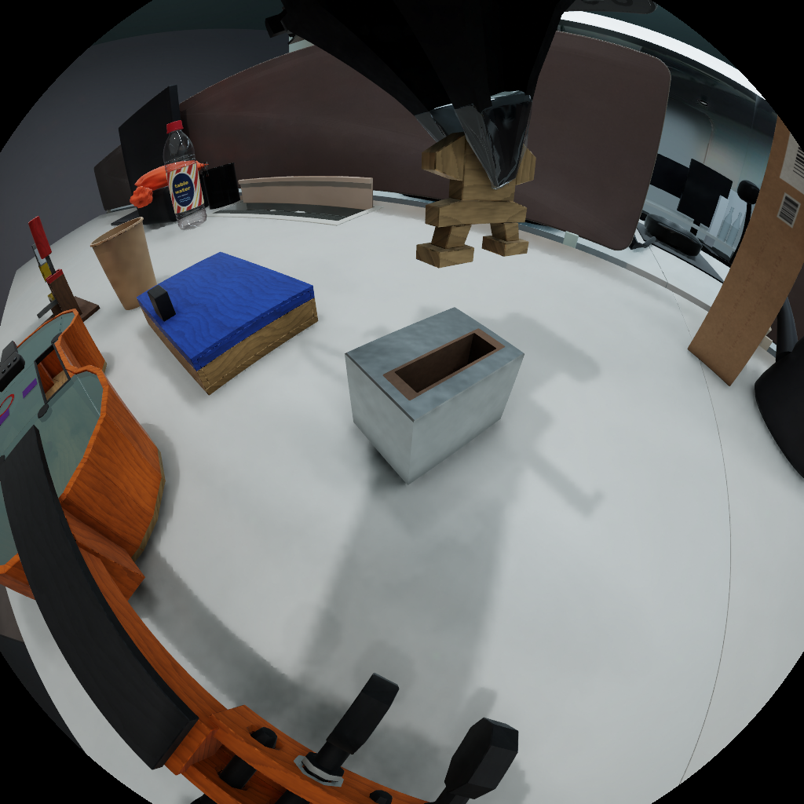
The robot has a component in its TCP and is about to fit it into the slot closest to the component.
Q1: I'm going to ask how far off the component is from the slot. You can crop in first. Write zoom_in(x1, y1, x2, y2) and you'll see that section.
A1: zoom_in(250, 140, 630, 520)
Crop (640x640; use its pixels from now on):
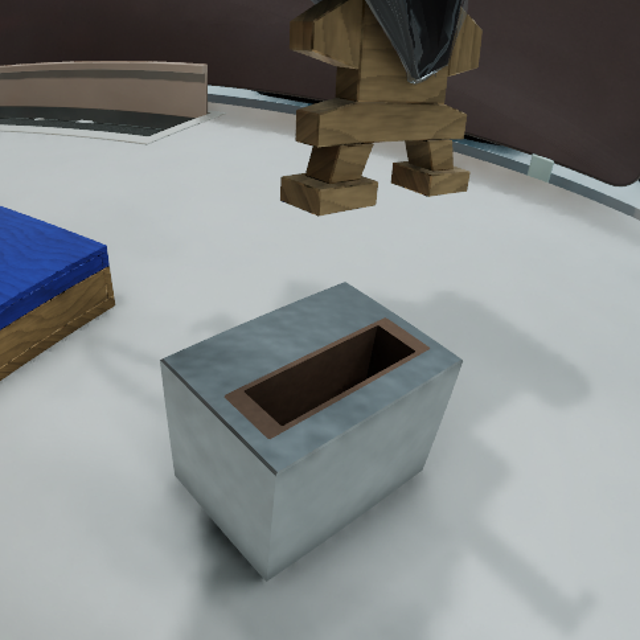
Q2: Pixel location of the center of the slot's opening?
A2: (336,369)
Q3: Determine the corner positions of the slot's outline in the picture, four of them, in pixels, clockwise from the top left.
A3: (243,391), (378,325), (416,351), (281,426)
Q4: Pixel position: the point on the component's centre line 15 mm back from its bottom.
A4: (391,124)
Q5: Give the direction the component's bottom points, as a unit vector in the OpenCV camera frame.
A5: [-0.01, 0.74, 0.67]
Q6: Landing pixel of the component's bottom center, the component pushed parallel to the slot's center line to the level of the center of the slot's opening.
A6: (350,381)
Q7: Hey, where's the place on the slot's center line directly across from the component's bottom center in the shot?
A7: (363,184)
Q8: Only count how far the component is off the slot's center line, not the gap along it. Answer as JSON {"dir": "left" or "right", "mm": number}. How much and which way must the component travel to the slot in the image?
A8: {"dir": "left", "mm": 4}
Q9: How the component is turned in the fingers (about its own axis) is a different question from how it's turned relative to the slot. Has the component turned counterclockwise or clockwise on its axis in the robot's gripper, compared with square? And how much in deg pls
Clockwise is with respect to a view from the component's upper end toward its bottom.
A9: 1° clockwise
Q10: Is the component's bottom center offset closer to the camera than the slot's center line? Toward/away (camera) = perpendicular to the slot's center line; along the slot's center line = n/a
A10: Yes
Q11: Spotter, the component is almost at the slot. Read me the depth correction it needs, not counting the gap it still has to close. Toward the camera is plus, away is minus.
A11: -4 mm
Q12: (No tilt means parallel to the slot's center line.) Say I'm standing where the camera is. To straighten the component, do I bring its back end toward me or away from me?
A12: Toward
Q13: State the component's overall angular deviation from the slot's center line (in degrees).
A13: 6
